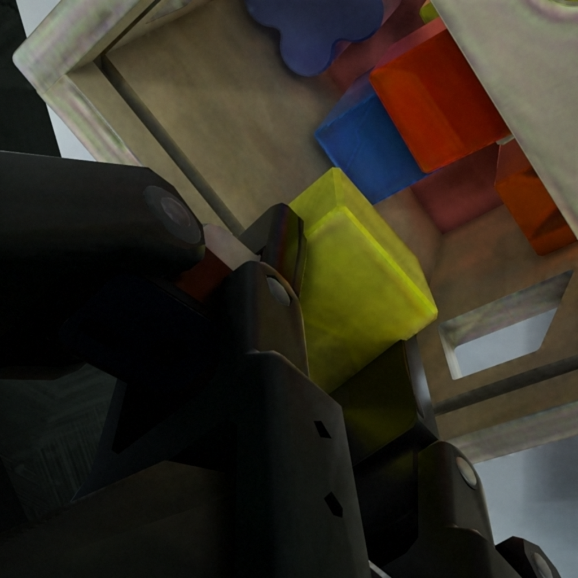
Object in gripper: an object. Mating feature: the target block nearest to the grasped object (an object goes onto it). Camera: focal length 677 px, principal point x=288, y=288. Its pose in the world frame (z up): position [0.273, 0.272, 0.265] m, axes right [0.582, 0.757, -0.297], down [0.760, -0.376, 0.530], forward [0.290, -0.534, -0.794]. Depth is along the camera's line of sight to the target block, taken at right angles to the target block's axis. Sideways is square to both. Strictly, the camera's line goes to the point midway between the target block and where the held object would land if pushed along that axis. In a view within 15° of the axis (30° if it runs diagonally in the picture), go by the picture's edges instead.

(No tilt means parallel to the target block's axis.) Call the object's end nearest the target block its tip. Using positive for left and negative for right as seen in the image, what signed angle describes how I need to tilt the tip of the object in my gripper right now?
-11°
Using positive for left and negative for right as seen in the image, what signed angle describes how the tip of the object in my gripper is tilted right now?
11°
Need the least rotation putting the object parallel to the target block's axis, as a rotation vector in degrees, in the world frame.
[17, -3, 0]
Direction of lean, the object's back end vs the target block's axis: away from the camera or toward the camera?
toward
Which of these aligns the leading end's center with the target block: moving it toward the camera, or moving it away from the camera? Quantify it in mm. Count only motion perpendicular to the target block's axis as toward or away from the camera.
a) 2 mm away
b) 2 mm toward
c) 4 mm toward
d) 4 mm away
b
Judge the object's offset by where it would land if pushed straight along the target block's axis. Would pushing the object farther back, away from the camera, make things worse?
Yes
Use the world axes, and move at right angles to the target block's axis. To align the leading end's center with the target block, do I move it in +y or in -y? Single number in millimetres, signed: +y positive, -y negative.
1
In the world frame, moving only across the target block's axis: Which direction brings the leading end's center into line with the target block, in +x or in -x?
-x
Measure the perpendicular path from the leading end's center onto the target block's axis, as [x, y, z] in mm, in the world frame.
[-1.7, 1.1, 0.0]
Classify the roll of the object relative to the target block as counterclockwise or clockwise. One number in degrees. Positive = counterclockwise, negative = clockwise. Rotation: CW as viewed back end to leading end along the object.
5
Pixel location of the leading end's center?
x=328, y=254
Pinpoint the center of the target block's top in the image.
x=377, y=150
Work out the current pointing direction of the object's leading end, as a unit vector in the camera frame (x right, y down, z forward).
[0.03, -0.43, 0.90]
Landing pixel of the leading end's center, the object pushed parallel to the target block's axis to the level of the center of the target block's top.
x=378, y=156
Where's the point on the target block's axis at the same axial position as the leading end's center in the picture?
x=327, y=246
